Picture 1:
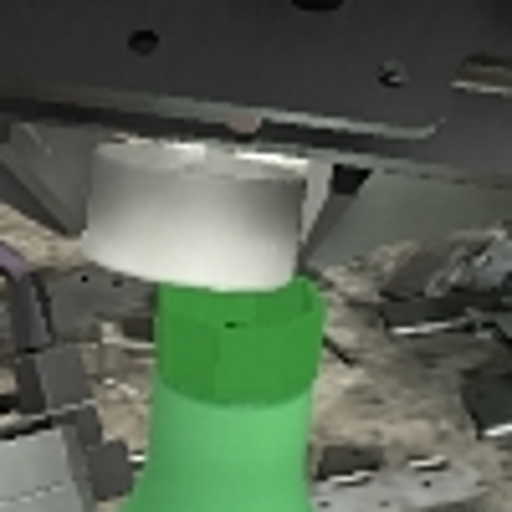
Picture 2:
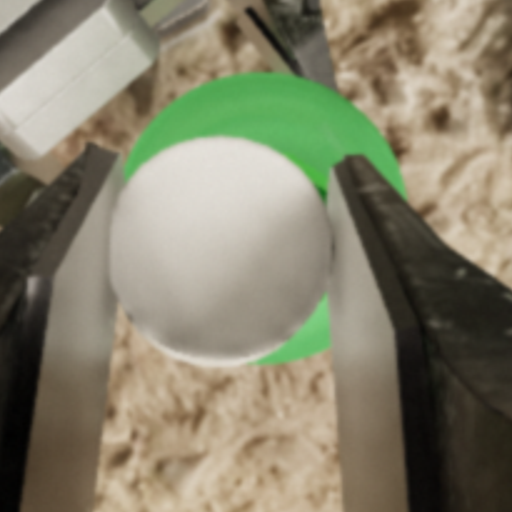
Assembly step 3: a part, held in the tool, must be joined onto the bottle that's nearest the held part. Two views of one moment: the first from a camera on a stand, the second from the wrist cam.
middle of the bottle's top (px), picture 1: (241, 293)
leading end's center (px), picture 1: (185, 266)
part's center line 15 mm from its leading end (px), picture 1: (200, 160)
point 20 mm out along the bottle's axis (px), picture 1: (254, 162)
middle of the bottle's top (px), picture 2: (273, 234)
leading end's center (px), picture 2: (217, 263)
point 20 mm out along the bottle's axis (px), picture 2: (276, 240)
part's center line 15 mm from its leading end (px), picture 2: (220, 244)
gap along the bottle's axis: 5.1 mm
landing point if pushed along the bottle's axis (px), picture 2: (218, 261)
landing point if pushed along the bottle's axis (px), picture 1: (182, 299)
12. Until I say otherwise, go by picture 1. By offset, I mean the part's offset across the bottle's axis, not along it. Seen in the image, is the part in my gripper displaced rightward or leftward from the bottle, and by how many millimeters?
Leftward, 8.3 mm
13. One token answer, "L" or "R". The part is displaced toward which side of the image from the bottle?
L
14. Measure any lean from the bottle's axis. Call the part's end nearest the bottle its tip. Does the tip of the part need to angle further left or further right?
Further right
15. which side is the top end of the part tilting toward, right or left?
right
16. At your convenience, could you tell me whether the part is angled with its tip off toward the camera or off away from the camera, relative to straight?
Toward
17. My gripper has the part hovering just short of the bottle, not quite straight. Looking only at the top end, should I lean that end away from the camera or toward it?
Toward the camera.
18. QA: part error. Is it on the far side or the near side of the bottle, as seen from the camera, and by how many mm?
Near side, 3.7 mm
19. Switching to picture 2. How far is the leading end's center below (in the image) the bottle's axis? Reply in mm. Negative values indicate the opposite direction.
4.0
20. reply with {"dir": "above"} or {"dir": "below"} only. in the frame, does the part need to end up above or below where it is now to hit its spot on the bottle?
{"dir": "above"}
